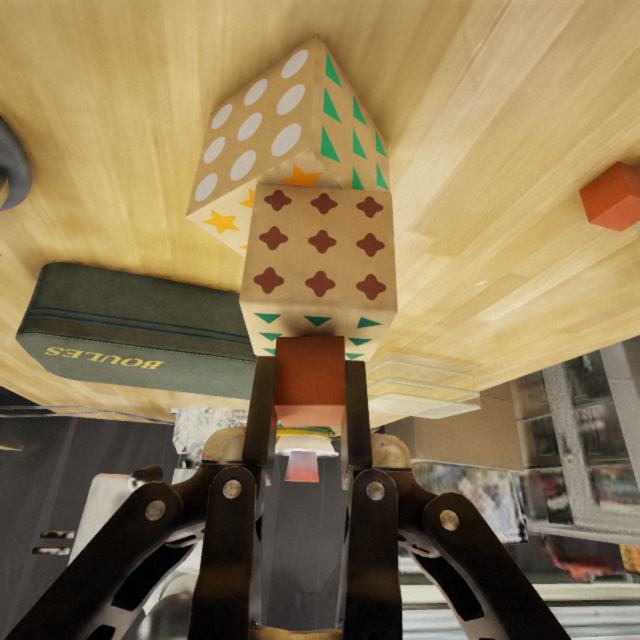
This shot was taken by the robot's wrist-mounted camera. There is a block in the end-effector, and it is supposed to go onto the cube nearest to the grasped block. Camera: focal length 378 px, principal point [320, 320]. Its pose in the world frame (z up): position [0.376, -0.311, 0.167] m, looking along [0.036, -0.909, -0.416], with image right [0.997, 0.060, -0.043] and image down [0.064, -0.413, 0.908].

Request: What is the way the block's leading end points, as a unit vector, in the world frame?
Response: [-0.02, -0.11, -0.99]
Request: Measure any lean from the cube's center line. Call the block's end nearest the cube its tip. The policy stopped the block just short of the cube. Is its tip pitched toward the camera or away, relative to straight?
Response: Its tip is pitched away from the camera.
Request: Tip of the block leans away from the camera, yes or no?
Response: Yes
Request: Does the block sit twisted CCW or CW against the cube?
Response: It sits twisted 7.9° CCW.
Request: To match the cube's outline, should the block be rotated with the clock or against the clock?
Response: with
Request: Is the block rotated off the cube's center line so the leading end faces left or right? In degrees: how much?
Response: 1.1 deg left
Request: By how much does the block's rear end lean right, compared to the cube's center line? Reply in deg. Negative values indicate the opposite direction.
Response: 1.1
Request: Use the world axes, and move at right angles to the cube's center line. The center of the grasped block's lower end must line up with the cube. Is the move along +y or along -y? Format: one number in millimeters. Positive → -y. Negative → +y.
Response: 1.4
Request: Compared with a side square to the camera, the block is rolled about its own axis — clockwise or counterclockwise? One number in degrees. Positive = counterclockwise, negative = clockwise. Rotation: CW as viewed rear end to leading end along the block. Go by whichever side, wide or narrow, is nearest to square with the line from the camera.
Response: 6.0
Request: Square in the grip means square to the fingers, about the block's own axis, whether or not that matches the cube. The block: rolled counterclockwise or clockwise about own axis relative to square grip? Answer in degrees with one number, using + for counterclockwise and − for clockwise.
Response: 6.2
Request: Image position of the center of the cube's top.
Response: [315, 338]
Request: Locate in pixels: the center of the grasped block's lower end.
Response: [313, 351]
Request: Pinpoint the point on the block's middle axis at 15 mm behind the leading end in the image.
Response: [312, 388]
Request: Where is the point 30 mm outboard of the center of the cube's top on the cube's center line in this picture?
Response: [311, 415]
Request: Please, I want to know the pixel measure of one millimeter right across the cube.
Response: 2.5
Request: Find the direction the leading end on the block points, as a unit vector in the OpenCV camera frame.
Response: [0.02, -0.86, 0.51]
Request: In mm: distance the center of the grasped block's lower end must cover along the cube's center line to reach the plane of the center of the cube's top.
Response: 6.0 mm
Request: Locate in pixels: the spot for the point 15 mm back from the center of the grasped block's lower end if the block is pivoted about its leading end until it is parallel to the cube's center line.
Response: [311, 389]
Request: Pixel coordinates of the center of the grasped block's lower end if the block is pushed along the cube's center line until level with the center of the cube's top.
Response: [314, 337]
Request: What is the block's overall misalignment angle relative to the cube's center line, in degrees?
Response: 6.4
